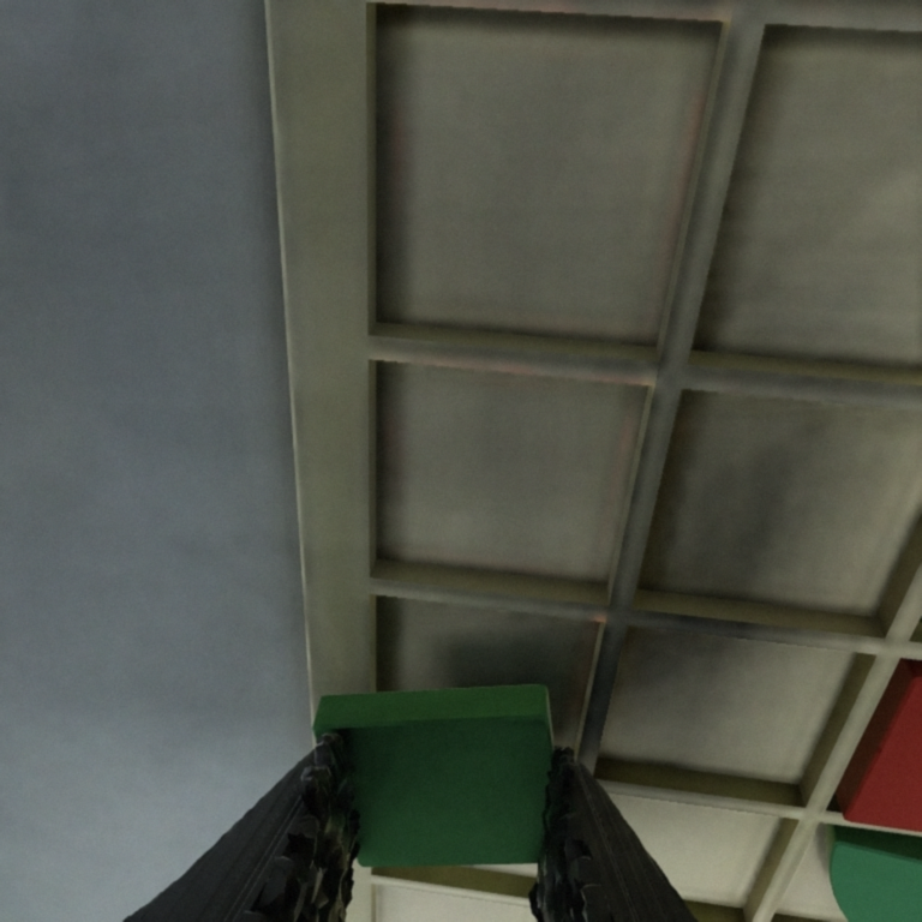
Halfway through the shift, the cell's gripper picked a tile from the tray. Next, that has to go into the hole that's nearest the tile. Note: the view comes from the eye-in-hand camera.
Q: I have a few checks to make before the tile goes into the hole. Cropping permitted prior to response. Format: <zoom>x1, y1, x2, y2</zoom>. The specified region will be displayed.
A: <zoom>240, 432, 730, 922</zoom>
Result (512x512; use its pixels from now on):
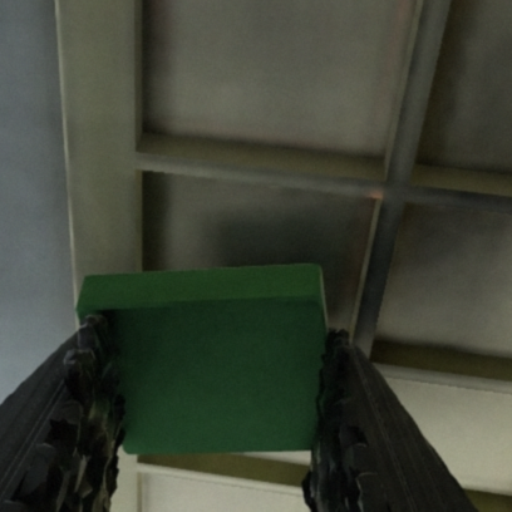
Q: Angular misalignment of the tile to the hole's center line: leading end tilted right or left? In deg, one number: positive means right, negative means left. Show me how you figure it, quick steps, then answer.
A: Leading end at (217, 347)
10 mm back along its center line: (209, 428)
If it were straight, that would be at (204, 428)
The difference has a component of 5.7 px right
At about 9.58 px/mm, that's 5.7 / 9.58 = 0.6 mm
Its back end leans asin(0.6 / 10) = 3° that way, so its leading end points left
=> -3
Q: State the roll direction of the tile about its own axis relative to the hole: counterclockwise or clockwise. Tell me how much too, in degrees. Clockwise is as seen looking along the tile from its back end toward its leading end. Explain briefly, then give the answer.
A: Across its leading end, its midline runs from (108, 351) to (330, 343)
Matched to the hole, that would run from (105, 337) to (330, 357)
So it's rolled about 11° counterclockwise
=> Counterclockwise, 11 degrees
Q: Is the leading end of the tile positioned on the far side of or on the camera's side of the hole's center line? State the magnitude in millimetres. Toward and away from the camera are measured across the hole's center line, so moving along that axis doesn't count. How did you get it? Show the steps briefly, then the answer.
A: Leading end at (217, 347), hole at (248, 270)
Gap along the axis ≈ 7.0 mm
Pushed straight in, it lands at (225, 298)
Its miss has a component of 32.1 px away from the camera
Scale that way ≈ 5.71 px/mm
Offset = 32.1 / 5.71 = 5.6 mm
=> Far side, 5.6 mm
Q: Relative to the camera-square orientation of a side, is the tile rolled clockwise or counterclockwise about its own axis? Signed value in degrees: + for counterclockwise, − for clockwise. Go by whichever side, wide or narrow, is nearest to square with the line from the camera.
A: 12
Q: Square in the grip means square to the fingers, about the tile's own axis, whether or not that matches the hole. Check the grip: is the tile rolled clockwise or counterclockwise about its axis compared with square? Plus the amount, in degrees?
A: Counterclockwise, 11 degrees
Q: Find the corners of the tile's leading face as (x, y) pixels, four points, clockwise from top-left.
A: (83, 273), (320, 261), (338, 414), (130, 419)
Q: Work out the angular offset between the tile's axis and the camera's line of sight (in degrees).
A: 52 degrees
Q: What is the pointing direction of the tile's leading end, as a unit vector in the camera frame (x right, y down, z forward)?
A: [0.07, -0.51, 0.86]
